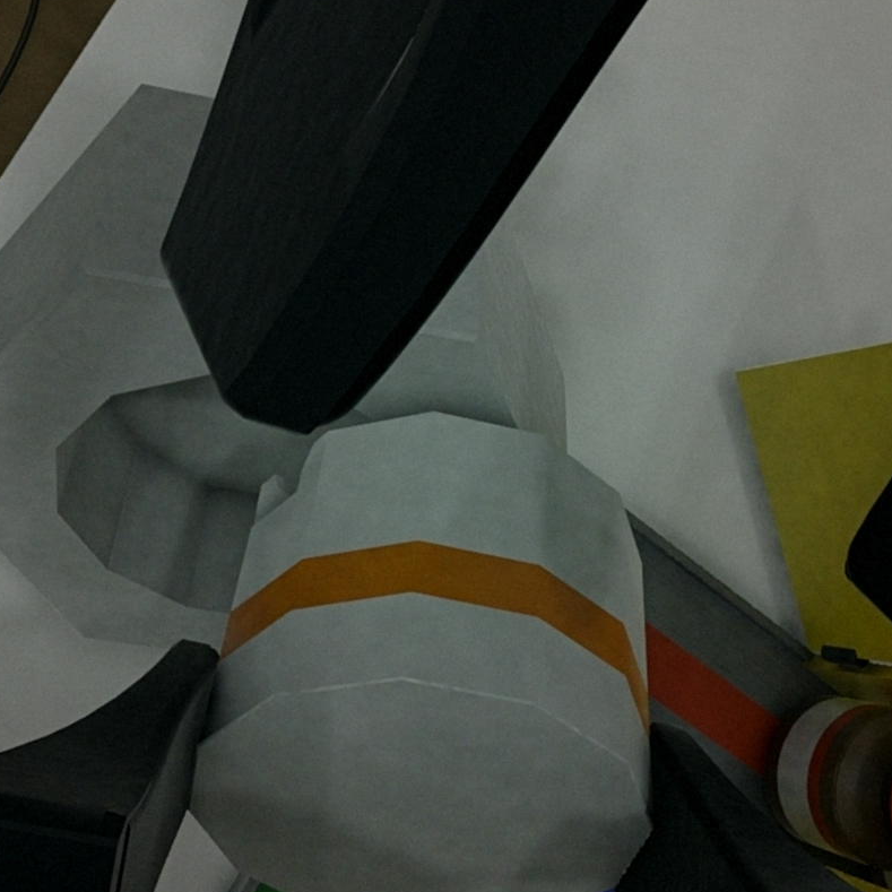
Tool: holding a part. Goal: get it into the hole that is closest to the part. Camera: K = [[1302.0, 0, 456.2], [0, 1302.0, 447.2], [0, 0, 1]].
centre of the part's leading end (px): (443, 556)
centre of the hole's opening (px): (250, 511)
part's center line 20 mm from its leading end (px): (433, 654)
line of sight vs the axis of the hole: 53 deg
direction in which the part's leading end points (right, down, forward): [0.07, -0.69, 0.72]
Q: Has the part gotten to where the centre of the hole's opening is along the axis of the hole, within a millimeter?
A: no
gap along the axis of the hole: 7.5 mm
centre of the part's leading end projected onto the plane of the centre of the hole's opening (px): (445, 520)
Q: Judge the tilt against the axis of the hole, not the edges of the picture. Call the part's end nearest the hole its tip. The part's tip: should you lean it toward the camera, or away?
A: toward
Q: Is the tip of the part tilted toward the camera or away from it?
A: away
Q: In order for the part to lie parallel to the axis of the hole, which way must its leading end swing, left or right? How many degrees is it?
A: 3 deg left
